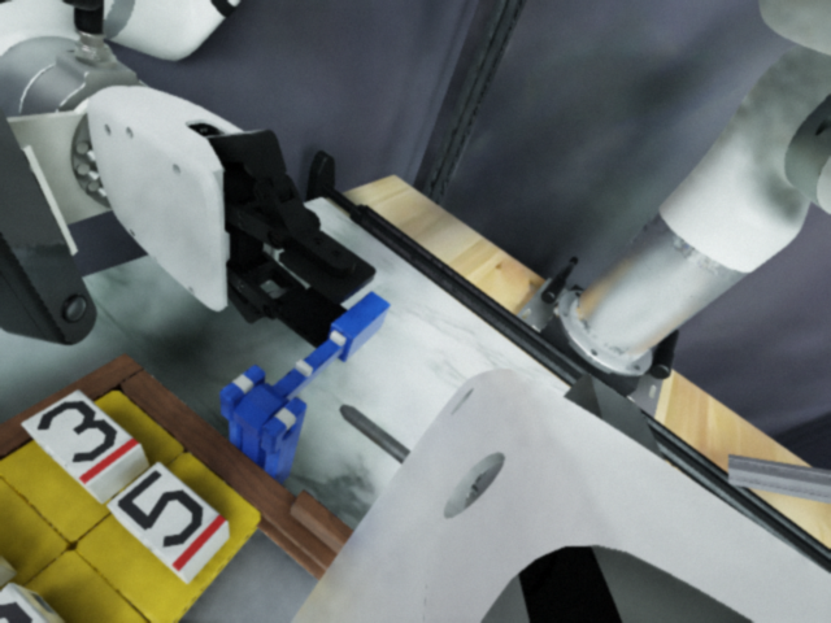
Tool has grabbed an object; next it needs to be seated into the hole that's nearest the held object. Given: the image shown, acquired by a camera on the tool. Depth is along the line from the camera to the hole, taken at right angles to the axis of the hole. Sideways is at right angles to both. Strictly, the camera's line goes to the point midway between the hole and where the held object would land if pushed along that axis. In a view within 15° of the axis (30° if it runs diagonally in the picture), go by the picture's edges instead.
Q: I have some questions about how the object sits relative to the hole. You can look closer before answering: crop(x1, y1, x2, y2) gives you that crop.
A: crop(240, 270, 420, 450)
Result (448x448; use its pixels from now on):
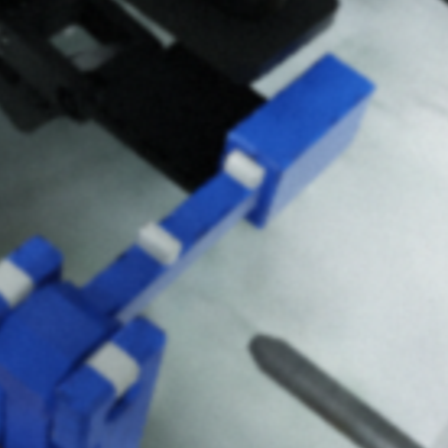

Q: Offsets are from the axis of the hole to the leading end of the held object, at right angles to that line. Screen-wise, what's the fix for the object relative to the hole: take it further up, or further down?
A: Take it further down on the screen.

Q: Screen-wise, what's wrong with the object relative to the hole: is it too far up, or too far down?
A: It's too far up on the screen.

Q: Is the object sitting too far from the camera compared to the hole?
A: No

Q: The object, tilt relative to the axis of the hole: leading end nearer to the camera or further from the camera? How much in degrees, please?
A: 0.1° nearer

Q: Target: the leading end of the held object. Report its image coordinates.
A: (252, 339)

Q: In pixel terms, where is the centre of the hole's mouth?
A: (122, 402)

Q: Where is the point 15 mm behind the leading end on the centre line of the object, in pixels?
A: (325, 396)

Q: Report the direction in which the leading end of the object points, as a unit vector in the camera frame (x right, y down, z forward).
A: [-0.81, -0.57, 0.16]

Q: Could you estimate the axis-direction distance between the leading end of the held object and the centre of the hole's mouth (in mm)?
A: 12

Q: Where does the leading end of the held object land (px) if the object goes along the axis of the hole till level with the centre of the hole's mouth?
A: (194, 294)
